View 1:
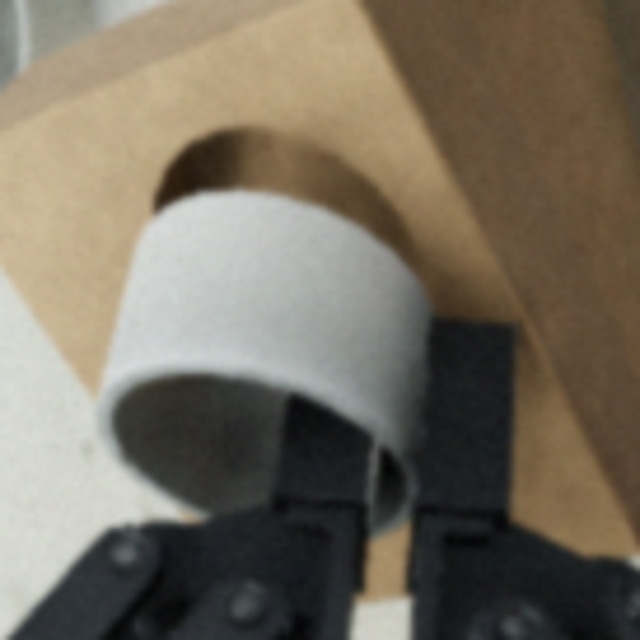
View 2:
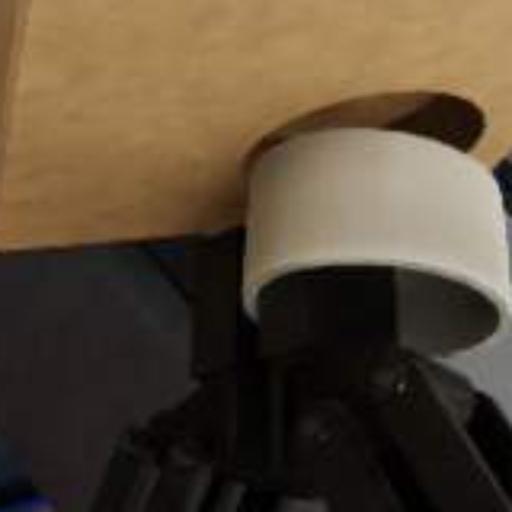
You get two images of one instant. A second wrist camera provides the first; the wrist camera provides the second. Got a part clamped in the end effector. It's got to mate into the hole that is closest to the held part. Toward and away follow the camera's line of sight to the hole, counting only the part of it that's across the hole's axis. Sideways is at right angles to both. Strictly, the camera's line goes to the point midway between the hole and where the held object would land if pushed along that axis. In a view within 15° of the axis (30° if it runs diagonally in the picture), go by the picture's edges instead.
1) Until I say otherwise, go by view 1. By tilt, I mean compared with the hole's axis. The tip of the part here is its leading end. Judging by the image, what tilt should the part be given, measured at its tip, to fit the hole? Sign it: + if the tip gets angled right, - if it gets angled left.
13°

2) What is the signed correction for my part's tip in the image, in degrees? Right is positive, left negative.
13°

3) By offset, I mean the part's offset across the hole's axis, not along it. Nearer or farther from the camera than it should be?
nearer

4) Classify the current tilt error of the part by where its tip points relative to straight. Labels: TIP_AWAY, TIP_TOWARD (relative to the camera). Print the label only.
TIP_TOWARD

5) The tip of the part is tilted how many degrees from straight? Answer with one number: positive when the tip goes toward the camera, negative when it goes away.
+14°

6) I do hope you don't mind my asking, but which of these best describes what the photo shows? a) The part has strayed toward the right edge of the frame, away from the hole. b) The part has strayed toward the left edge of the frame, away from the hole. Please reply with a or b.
a
